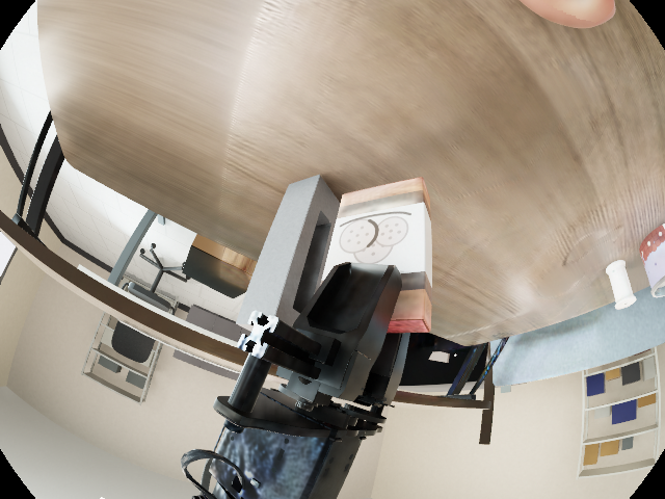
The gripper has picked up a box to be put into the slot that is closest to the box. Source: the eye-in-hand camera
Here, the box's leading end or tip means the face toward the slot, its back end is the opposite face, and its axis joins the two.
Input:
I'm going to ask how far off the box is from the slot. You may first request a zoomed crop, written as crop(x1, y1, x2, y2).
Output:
crop(150, 90, 490, 430)
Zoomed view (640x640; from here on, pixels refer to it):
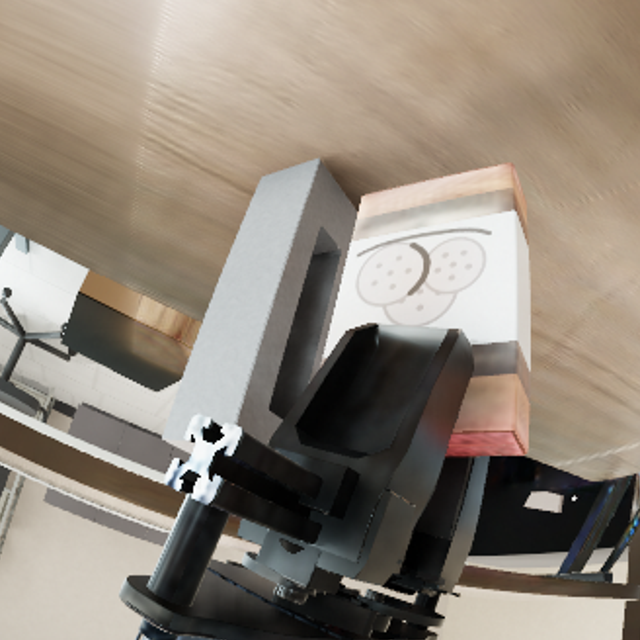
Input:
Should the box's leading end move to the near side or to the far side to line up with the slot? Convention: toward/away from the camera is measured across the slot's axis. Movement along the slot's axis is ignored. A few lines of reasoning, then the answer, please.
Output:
Leading end at (350, 310), slot at (309, 319)
Gap along the axis ≈ 34.4 mm
Pushed straight in, it lands at (253, 323)
Its miss has a component of 55.5 px to the near side
Scale that way ≈ 1.83 px/mm
Offset = 55.5 / 1.83 = 30.3 mm
Answer: Far side
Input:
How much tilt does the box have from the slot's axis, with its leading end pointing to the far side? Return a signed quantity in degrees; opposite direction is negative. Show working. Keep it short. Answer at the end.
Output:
Leading end at (350, 310)
30 mm back along its center line: (458, 296)
If it were straight, that would be at (457, 296)
The difference has a component of 0.4 px to the far side
At about 1.21 px/mm, that's 0.4 / 1.21 = 0.3 mm
Its back end leans asin(0.3 / 30) = 1° that way, so its leading end points to the near side
Answer: -1
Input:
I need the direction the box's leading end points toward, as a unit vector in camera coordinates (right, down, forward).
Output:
[-0.86, 0.12, 0.49]
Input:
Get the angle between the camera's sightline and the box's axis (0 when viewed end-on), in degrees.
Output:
61°
